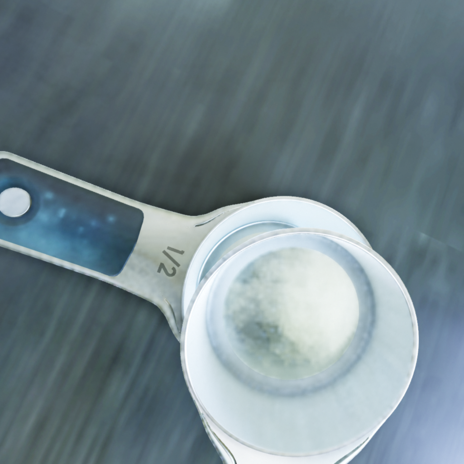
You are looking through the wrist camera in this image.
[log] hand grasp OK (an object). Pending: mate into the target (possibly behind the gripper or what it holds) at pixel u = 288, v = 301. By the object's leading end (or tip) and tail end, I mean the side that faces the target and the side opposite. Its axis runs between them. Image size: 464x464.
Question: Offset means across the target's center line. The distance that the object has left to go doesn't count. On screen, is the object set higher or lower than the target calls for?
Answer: lower
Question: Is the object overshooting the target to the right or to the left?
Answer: left
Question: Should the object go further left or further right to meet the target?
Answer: right
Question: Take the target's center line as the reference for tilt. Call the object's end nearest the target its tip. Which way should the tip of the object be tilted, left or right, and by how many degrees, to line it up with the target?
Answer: Left, 8 degrees
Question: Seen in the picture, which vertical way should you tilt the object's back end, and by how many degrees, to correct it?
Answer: Up, 11°
